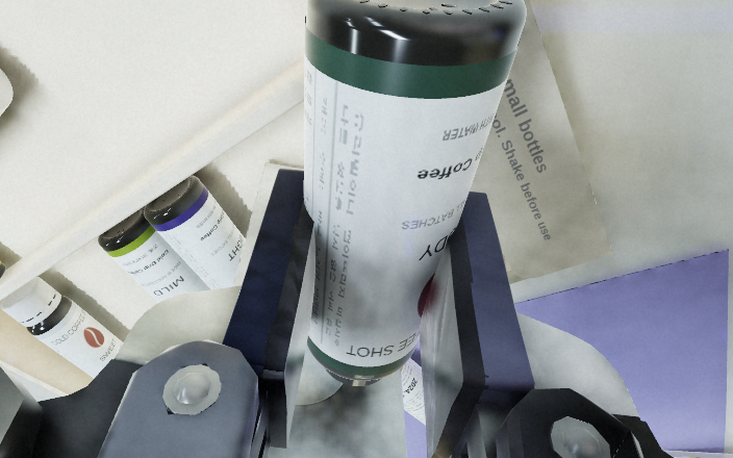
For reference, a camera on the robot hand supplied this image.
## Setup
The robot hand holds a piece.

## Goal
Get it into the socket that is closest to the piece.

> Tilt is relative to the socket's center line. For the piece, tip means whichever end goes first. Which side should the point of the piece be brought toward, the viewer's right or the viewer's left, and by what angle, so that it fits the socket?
The viewer's left, 7°
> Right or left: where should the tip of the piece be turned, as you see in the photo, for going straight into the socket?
left
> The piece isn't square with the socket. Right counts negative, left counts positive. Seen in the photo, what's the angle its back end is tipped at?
7°
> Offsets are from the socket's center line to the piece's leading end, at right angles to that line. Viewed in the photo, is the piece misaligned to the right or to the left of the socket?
Right
